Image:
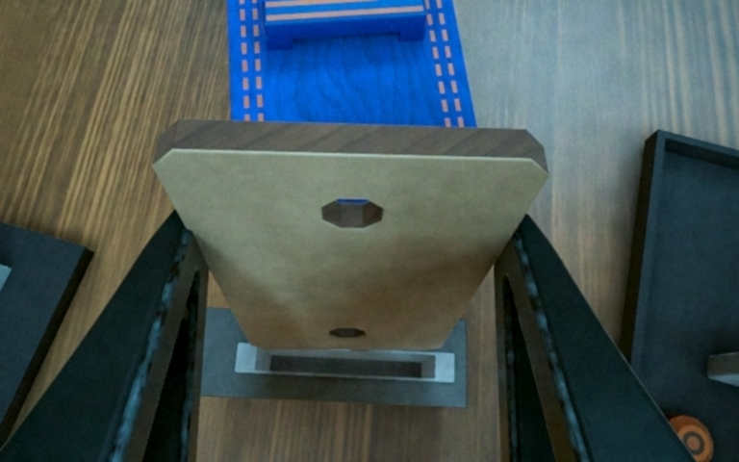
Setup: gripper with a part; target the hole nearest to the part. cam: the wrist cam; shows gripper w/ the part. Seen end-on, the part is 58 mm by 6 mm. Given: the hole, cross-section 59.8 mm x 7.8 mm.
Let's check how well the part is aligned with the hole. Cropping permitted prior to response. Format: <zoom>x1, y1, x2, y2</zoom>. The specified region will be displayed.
<zoom>110, 102, 470, 462</zoom>
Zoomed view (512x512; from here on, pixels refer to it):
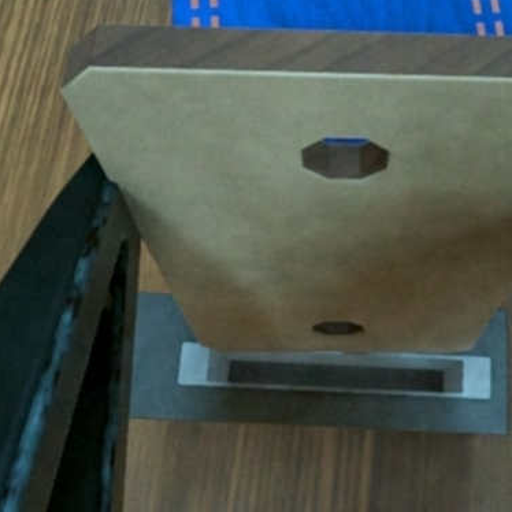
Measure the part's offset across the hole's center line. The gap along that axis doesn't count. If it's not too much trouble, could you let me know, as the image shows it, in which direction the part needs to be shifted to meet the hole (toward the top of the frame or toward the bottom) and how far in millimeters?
Toward the bottom of the frame, 5.8 mm
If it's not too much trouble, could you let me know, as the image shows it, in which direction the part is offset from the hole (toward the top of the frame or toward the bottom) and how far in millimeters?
Toward the top of the frame, 5.8 mm
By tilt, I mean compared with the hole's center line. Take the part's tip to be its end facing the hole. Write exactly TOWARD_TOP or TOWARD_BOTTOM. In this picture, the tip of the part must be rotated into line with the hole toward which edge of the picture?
TOWARD_TOP
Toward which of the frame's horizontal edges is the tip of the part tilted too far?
Toward the bottom edge
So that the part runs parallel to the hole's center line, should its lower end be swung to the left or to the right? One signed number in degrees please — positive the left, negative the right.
0
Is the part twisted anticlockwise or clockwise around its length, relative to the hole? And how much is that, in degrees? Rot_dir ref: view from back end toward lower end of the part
2° anticlockwise
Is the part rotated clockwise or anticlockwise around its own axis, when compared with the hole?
Anticlockwise
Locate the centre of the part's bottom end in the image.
(337, 339)
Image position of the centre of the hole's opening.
(336, 370)
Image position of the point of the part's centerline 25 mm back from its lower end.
(338, 302)
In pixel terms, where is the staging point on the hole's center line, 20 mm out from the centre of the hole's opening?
(336, 363)
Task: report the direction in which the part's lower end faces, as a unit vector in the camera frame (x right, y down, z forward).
[-0.05, 0.46, 0.88]
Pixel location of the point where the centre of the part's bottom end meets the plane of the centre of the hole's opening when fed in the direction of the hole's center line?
(337, 345)
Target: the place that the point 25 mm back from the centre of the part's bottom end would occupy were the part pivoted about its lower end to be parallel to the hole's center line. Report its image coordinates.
(337, 324)
